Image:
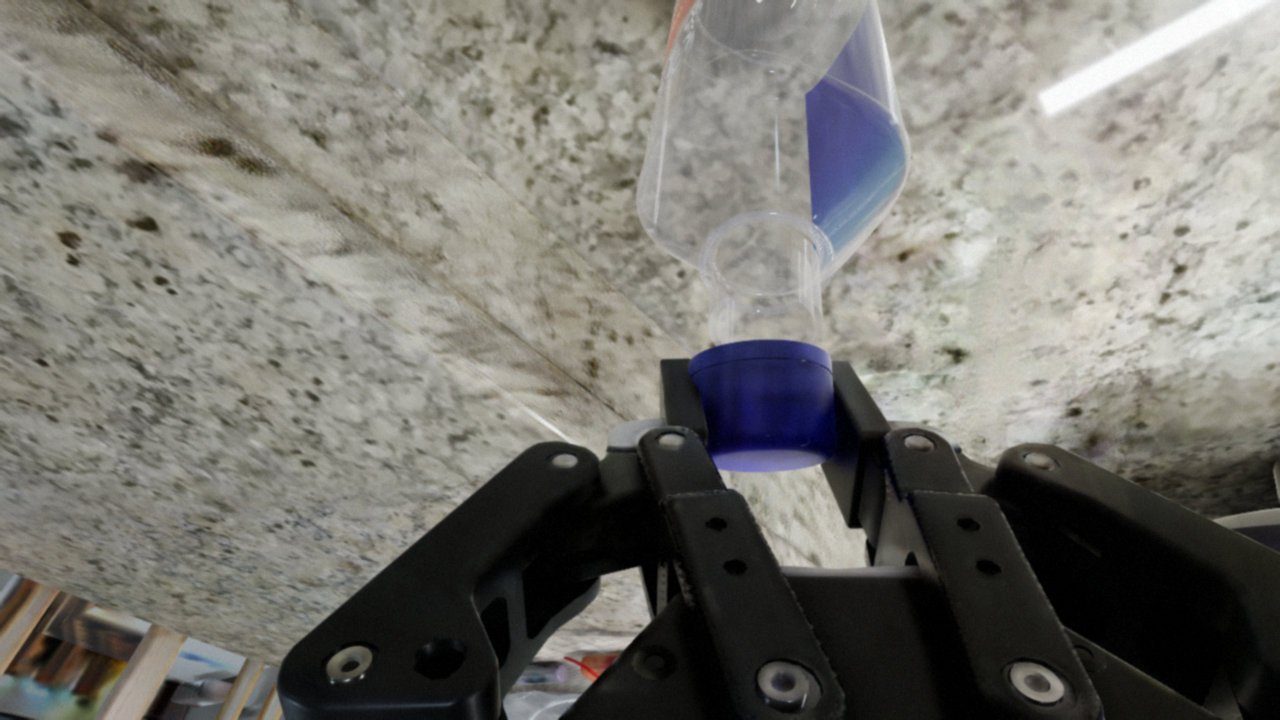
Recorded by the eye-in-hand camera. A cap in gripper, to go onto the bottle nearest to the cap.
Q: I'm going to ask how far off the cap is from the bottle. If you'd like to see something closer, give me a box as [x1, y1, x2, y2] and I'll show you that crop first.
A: [630, 190, 930, 490]
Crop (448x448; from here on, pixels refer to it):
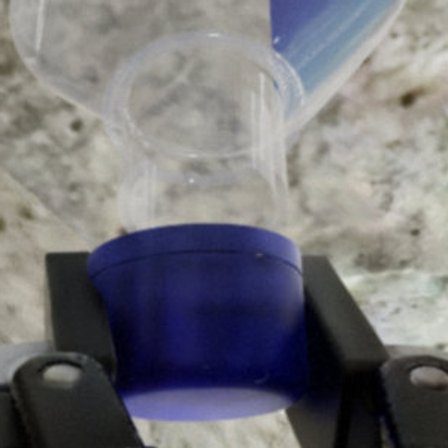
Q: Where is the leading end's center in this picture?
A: (191, 259)
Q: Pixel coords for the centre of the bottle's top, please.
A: (201, 207)
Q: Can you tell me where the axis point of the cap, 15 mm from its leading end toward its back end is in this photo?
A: (196, 357)
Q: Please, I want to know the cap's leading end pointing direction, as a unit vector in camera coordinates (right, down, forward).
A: [0.00, -0.95, 0.33]
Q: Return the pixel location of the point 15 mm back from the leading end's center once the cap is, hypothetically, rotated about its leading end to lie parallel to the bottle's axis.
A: (190, 340)
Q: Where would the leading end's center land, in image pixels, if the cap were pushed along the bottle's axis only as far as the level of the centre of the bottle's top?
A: (192, 228)
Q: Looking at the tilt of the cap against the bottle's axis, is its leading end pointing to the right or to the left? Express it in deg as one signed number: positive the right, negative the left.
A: -4
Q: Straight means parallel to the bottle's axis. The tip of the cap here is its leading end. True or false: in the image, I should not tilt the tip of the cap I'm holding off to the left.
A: True
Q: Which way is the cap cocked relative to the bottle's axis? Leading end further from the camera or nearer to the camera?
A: Nearer
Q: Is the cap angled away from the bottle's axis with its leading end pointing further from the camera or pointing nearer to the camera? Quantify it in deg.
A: 23° nearer
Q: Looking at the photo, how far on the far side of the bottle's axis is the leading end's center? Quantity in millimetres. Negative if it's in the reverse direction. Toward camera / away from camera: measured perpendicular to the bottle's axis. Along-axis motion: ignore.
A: 4.7
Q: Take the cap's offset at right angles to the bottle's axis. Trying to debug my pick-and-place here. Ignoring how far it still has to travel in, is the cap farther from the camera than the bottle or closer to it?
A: Farther
